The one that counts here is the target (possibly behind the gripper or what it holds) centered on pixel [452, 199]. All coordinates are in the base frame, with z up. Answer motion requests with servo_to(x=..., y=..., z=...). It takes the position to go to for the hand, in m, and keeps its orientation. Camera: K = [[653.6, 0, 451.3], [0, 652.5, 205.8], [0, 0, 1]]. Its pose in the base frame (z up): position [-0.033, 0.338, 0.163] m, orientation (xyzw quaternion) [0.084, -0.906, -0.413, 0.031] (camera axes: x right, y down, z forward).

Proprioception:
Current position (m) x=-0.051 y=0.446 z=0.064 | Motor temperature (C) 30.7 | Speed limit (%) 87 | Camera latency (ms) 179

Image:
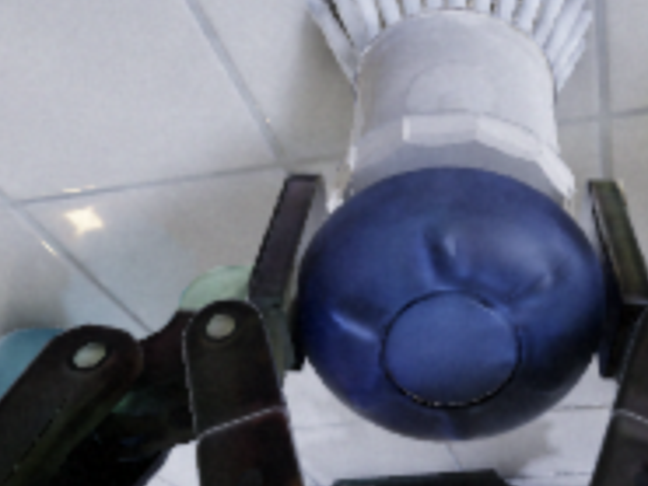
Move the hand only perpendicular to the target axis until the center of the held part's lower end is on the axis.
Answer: servo_to(x=-0.051, y=0.446, z=0.064)
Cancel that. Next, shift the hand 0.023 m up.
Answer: servo_to(x=-0.051, y=0.446, z=0.087)
